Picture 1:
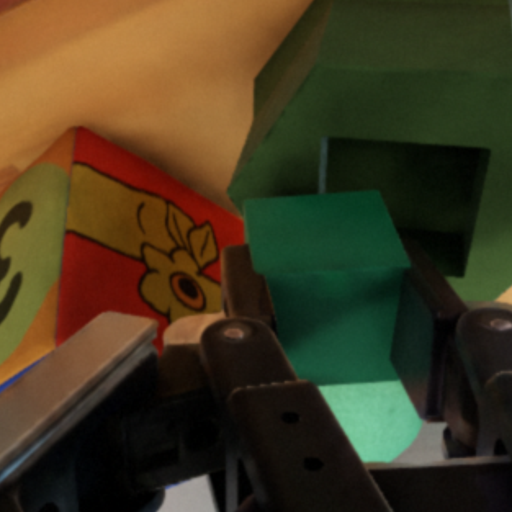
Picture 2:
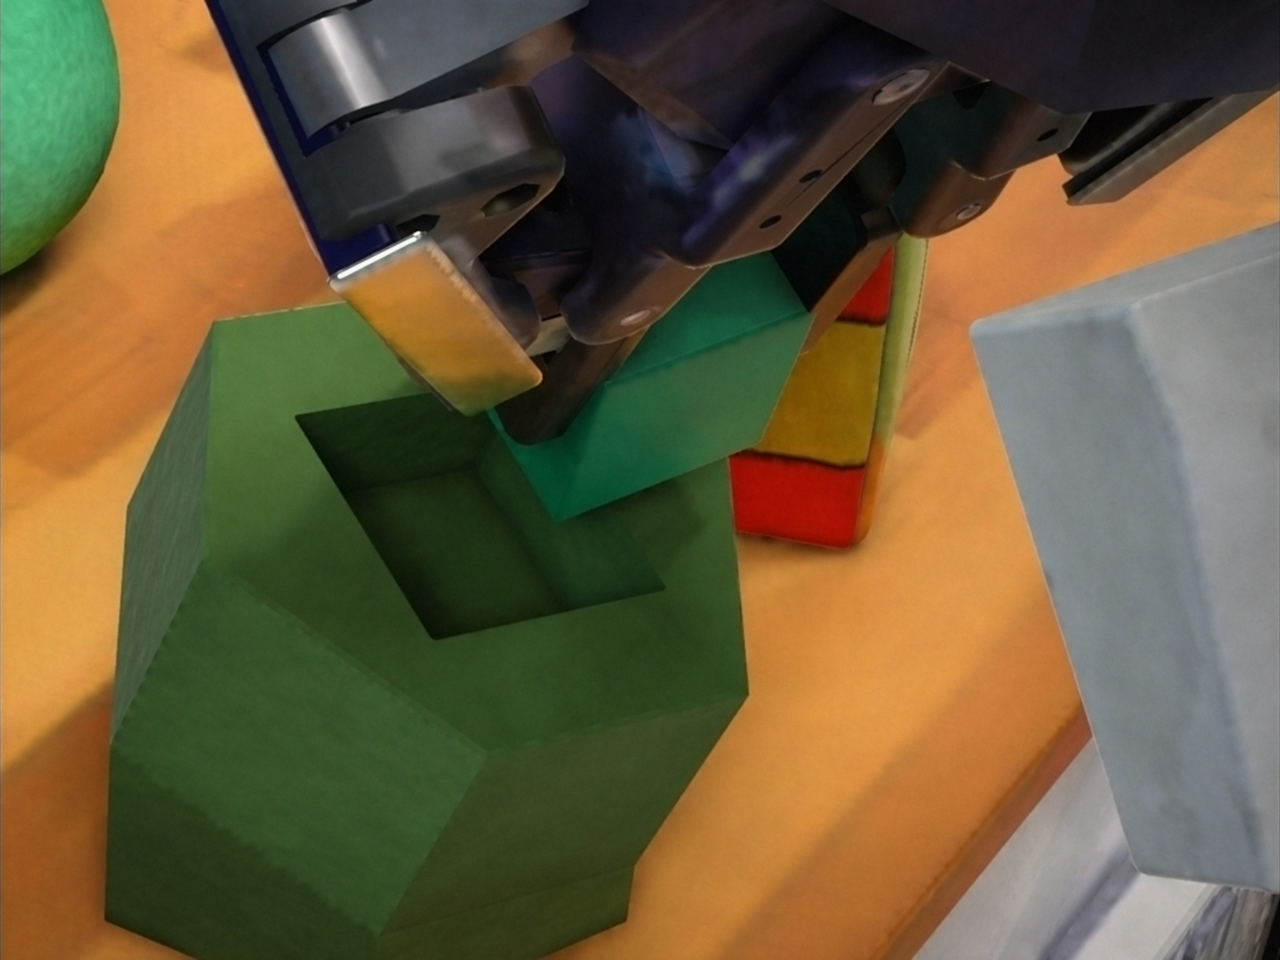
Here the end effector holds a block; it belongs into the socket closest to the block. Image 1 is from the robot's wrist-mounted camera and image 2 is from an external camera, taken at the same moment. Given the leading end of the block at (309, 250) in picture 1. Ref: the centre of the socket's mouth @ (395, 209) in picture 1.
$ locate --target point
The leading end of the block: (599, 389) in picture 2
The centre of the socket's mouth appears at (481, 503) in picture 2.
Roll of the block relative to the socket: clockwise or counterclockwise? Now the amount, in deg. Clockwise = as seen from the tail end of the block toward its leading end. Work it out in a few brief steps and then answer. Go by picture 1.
Across its leading end, its midline runs from (244, 254) to (374, 245)
Matched to the socket, that would run from (244, 253) to (374, 246)
So it's rolled about 1° counterclockwise
So: 1 deg counterclockwise
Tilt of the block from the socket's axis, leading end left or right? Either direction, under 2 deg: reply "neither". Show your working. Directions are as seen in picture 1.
Leading end at (309, 250)
20 mm back along its center line: (323, 303)
If it were straight, that would be at (296, 308)
The difference has a component of 25.8 px right
At about 4.91 px/mm, that's 25.8 / 4.91 = 5.3 mm
Its tail end leans asin(5.3 / 20) = 15° that way, so its leading end points left
So: left
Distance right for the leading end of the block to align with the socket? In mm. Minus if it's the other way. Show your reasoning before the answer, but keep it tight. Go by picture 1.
Leading end at (309, 250), socket at (395, 209)
Gap along the axis ≈ 9.0 mm
Pushed straight in, it lands at (314, 226)
Its miss has a component of 77.4 px left
Scale that way ≈ 4.46 px/mm
Offset = 77.4 / 4.46 = 17.4 mm
So: 17.4
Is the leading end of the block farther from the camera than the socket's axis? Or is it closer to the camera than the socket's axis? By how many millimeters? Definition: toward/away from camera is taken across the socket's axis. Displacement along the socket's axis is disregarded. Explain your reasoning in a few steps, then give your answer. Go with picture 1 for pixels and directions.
Picture 1: leading end at (309, 250), socket at (395, 209)
Picture 2: leading end at (599, 389), socket at (481, 503)
Let g be the gap along the axis, d the offset away from picture 1's camera, and s the offset to the right in picture 1
s ≈ -17.4 mm
In picture 1 it looks 10.3 mm out along the axis: 0.57 g + 0.82 d + 0.07 s = 10.3
In picture 2 it looks 5.6 mm across the axis (right is positive): -0.75 d - 0.66 s = 5.6
Solving: g = 8.9 mm, d = 7.8 mm
So: 7.8 mm farther
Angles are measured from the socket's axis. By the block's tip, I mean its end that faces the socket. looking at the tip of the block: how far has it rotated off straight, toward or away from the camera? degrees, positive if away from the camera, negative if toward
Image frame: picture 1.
+5°
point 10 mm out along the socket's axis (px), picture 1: (393, 236)
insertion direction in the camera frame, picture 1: [0.25, -0.63, 0.74]
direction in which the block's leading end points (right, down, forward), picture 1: [-0.02, -0.58, 0.82]
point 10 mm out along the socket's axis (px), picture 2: (512, 447)
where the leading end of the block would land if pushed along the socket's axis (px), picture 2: (570, 438)
